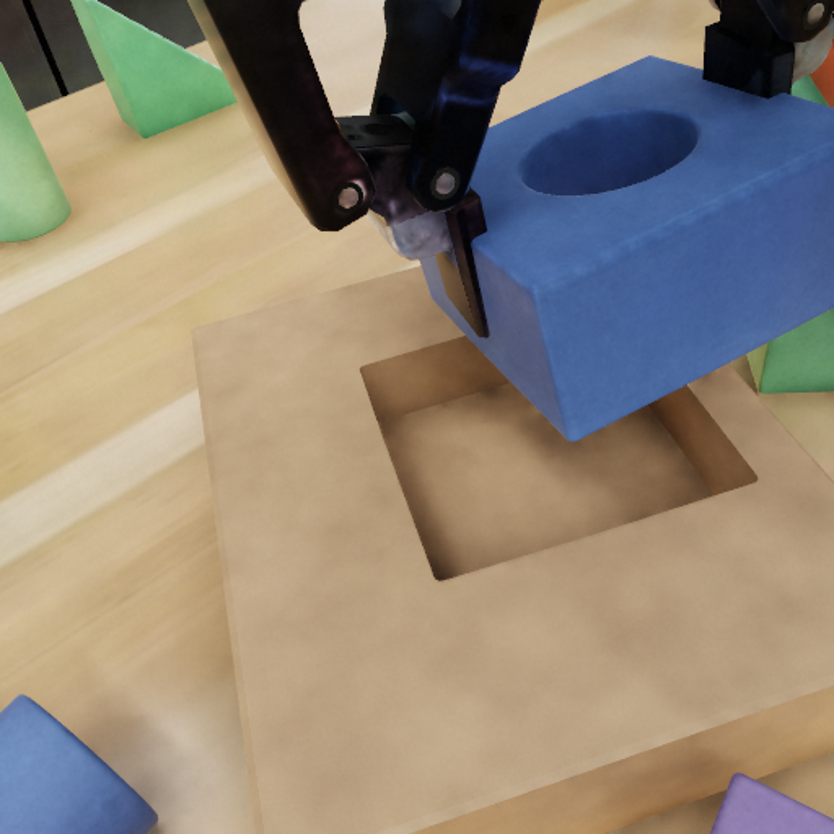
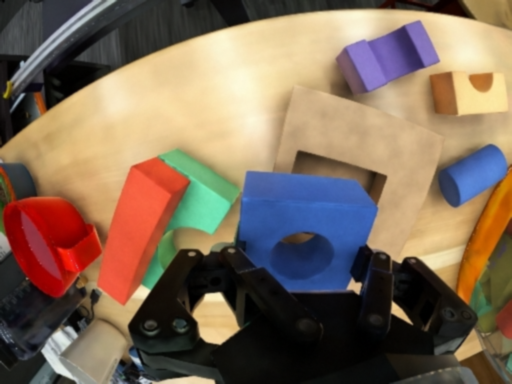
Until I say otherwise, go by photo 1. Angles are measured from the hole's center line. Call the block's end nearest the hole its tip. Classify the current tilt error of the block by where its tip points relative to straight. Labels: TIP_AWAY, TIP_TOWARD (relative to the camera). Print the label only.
TIP_TOWARD
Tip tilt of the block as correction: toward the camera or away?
As correction, the tip should be tilted 3.3° away from the camera.
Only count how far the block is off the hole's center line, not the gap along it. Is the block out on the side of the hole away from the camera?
Yes
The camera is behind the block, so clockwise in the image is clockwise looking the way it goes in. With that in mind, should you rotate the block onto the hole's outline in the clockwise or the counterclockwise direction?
Rotate it in the clockwise direction.
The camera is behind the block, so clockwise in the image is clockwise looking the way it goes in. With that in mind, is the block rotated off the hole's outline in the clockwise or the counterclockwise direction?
It's rotated off in the counterclockwise direction.
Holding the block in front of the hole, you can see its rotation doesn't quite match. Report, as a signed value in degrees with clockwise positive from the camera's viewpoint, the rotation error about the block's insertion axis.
-7.7 degrees
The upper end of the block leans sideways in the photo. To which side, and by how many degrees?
Left, 9.5°
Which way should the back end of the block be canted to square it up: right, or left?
It should be canted right.
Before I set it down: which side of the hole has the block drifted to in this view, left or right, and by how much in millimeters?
Right, 21 millimeters
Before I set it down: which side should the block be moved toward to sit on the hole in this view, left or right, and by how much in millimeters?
Left, 21 millimeters
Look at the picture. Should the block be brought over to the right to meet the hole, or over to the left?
left
